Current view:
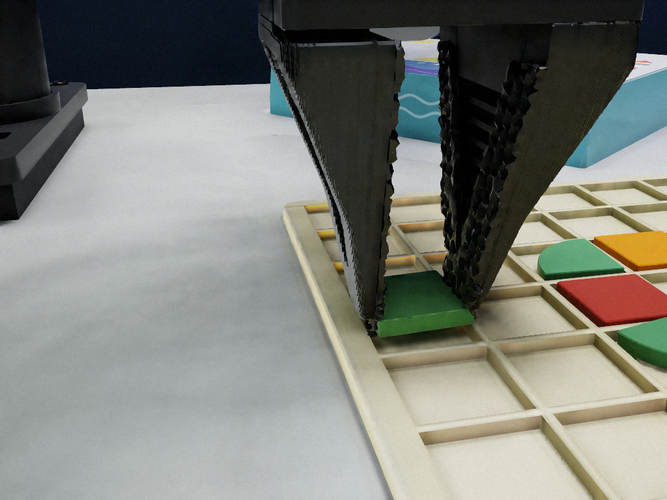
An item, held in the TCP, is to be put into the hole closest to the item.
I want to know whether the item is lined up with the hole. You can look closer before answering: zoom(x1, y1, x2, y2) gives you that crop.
zoom(320, 250, 570, 500)
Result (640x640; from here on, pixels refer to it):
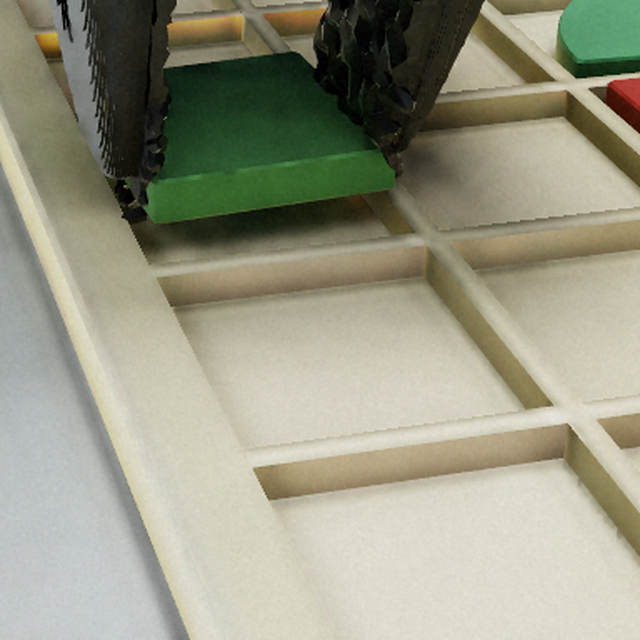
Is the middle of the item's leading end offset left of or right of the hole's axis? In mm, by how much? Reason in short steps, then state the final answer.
Bottom at (230, 151), hole at (242, 183)
Gap along the axis ≈ 1.4 mm
Pushed straight in, it lands at (230, 163)
Its miss has a component of 12.9 px left
Scale that way ≈ 9.58 px/mm
Offset = 12.9 / 9.58 = 1.3 mm
Answer: Left, 1.3 mm
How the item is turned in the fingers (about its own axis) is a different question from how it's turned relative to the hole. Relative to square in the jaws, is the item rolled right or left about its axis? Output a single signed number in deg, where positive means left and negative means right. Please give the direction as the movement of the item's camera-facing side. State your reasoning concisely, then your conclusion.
Across its bottom, its midline runs from (114, 168) to (343, 135)
Square in the fingers, that would run from (111, 163) to (348, 140)
So it's rolled about 5° right
Answer: -5
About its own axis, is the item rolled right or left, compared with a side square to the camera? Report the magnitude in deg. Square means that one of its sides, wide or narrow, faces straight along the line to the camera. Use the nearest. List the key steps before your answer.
Across its bottom, its midline runs from (114, 168) to (343, 135)
Square to the camera, that would run from (109, 147) to (354, 156)
So it's rolled about 22° right
Answer: Right, 22 degrees
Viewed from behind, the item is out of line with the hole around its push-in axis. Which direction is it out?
Counterclockwise
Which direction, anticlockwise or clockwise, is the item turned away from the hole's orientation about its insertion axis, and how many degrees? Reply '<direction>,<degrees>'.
anticlockwise,4
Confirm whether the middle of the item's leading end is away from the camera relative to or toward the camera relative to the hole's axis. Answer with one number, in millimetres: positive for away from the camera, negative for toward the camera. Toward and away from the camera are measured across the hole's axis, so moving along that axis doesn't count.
4.5
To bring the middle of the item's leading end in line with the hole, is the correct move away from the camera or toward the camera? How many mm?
Toward, 4.5 mm
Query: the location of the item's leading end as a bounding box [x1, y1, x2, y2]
[79, 88, 396, 226]
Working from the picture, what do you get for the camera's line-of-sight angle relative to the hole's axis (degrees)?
62 degrees
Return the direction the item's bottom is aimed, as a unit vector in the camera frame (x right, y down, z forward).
[0.02, 0.93, 0.37]
